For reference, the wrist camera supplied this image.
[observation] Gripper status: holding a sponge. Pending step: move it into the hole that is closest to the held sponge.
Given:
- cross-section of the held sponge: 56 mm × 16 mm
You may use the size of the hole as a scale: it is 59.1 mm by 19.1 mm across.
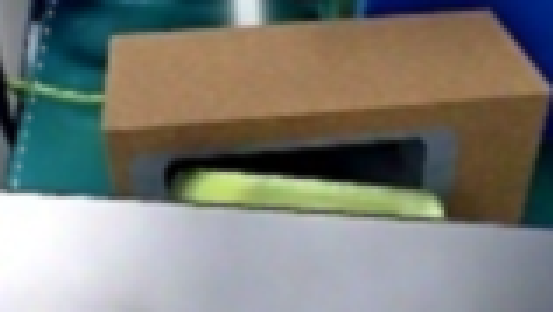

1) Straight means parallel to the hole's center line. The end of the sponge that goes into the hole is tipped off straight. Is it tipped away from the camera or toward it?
away

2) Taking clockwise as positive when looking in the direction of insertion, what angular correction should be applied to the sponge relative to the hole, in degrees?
-3°

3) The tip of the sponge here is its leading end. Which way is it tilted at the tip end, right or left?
right

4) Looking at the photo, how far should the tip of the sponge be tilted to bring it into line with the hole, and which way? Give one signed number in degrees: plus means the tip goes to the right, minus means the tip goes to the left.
-13°

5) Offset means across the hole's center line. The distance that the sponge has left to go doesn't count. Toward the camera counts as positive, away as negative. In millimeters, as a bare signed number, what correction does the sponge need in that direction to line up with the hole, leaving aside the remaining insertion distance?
-2

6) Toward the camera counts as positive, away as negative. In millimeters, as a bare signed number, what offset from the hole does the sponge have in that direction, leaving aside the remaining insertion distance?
2
